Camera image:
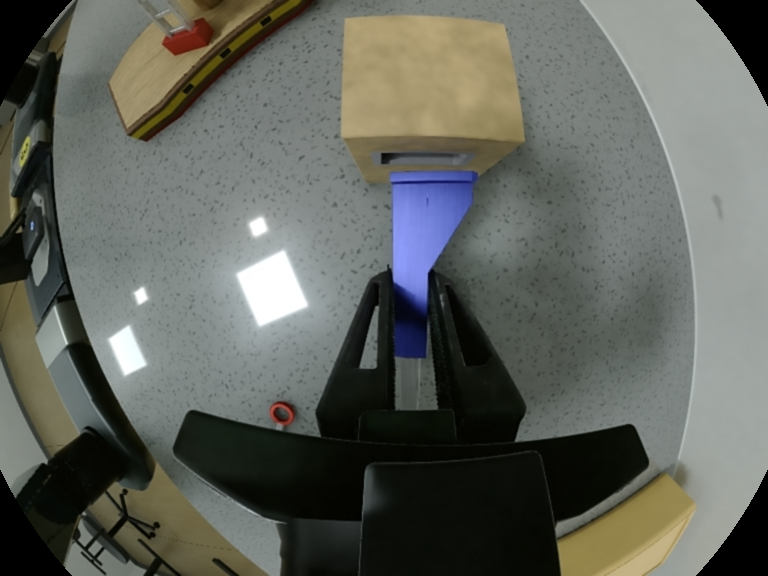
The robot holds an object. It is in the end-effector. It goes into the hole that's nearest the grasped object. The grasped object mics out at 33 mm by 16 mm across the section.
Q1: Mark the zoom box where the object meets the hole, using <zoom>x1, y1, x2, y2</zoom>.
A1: <zoom>270, 80, 630, 440</zoom>
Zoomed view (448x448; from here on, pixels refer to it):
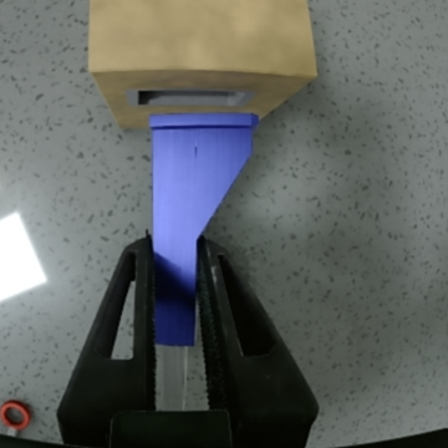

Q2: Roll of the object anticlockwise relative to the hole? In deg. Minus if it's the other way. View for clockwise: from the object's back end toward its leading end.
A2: +11

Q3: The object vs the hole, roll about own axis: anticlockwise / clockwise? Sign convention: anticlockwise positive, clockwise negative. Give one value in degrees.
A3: +11

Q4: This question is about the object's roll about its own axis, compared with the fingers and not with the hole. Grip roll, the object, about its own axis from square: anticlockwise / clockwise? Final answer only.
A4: anticlockwise

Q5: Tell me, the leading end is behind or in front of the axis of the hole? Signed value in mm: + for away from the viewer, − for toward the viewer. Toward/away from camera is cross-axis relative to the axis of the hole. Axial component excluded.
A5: -1.2

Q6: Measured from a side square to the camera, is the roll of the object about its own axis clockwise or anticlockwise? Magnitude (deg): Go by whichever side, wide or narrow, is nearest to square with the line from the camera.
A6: 3° anticlockwise

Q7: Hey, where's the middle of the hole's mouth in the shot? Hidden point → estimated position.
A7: [189, 97]

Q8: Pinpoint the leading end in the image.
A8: [205, 118]

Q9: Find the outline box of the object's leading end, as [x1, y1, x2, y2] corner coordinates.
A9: [148, 112, 259, 124]

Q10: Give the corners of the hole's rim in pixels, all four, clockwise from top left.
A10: [135, 90], [246, 92], [235, 105], [138, 105]

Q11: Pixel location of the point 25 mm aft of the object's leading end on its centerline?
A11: [206, 196]

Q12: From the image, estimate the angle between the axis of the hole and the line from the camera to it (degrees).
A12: 74

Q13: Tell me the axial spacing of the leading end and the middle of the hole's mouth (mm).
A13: 7.3

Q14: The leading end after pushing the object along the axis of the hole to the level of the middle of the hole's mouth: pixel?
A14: [204, 96]

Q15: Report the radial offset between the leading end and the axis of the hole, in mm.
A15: 4.8
